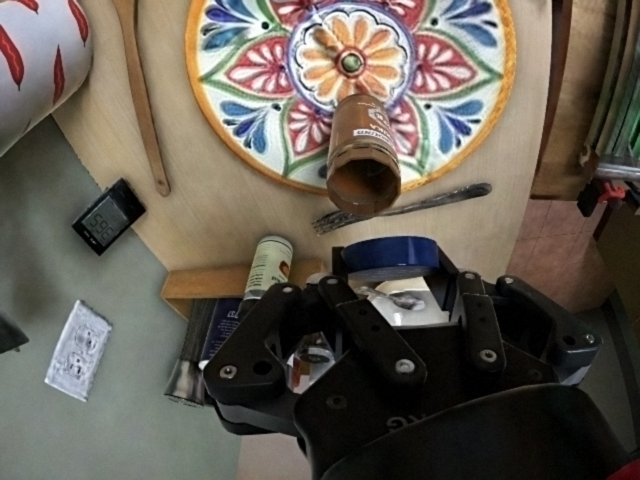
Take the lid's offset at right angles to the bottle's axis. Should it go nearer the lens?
Yes

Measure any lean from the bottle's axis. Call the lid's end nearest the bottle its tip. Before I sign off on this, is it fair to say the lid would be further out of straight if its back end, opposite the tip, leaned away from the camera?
Yes

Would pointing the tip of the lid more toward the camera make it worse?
Yes

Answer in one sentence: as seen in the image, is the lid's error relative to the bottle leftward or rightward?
Its error is rightward.

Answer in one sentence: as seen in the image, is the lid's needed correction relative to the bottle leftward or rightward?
Its needed correction is leftward.
